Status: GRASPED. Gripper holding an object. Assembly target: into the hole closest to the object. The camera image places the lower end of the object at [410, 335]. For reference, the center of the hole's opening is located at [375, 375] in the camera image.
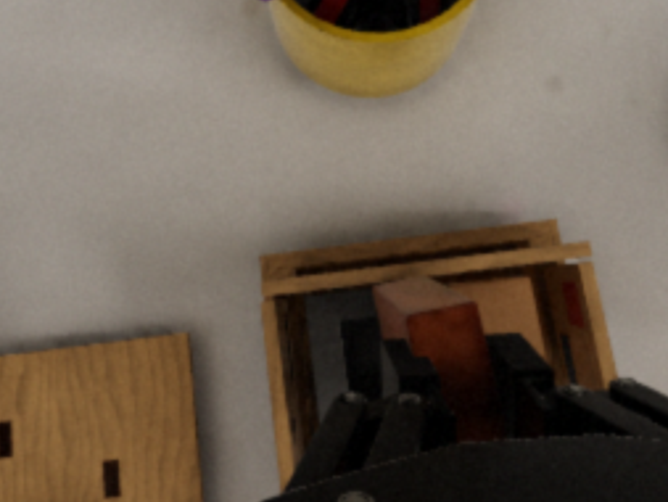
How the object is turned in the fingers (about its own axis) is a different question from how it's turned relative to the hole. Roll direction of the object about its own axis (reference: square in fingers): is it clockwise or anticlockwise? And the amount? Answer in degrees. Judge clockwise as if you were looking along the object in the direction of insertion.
Anticlockwise, 9°

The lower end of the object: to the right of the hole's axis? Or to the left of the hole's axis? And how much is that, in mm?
Right, 9.4 mm

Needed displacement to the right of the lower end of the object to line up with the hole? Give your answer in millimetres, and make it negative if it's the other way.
-9.4

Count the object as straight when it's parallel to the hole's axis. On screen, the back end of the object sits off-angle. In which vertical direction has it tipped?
Down

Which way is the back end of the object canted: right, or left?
It's canted right.

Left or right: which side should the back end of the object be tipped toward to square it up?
Left

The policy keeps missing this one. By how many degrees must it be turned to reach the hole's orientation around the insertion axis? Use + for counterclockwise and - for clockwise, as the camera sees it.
-4°

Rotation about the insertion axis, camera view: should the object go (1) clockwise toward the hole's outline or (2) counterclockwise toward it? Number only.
1

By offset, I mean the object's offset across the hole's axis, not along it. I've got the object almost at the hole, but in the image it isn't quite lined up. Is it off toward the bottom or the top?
top

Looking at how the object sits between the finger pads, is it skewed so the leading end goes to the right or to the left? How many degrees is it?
Right, 2°

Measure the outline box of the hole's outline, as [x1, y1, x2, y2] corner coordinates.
[338, 314, 413, 438]

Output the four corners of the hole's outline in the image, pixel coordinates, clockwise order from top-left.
[338, 321], [396, 314], [413, 431], [353, 438]

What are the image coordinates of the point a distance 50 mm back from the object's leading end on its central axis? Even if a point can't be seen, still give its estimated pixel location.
[448, 373]

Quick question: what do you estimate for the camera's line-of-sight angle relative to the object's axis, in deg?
12°

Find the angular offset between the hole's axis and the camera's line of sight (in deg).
5°

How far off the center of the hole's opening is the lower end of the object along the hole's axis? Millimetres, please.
Can't tell exactly from nearly end-on: roughly 1 to 28 mm. A look from the side would help.

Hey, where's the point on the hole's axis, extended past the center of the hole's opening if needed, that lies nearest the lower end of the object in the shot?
[376, 377]

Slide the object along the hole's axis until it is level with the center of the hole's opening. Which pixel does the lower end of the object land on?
[408, 333]

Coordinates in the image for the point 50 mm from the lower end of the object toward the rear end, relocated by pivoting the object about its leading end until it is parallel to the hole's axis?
[428, 347]
